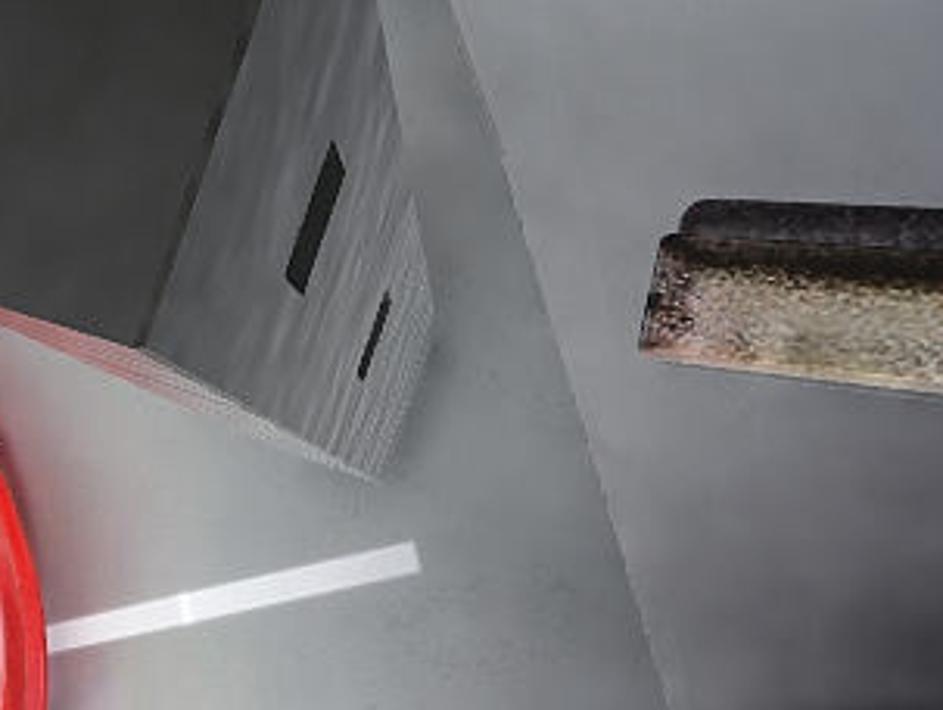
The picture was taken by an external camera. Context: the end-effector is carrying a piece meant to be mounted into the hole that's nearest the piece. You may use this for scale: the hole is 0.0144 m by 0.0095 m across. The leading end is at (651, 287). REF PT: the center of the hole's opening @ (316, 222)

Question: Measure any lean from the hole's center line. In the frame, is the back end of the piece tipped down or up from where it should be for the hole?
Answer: up

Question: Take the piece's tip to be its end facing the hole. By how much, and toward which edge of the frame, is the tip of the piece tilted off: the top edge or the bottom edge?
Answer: 9° toward the bottom edge

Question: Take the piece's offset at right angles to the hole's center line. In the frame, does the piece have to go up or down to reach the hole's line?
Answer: It has to go down in the frame.

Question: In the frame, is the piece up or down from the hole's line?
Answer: It's up from the line in the frame.

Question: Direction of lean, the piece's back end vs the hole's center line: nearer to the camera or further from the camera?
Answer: nearer

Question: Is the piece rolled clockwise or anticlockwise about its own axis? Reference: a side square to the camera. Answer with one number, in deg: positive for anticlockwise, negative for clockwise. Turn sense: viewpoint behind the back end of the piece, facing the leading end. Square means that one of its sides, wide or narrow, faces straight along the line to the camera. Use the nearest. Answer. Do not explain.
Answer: -15

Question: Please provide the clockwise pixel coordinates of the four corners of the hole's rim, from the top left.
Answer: (332, 135), (345, 172), (301, 300), (284, 276)

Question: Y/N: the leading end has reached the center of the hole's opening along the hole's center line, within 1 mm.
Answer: no

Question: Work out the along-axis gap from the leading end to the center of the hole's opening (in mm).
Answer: 31.8

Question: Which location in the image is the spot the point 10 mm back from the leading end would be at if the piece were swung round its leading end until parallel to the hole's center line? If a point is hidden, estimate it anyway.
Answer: (775, 316)
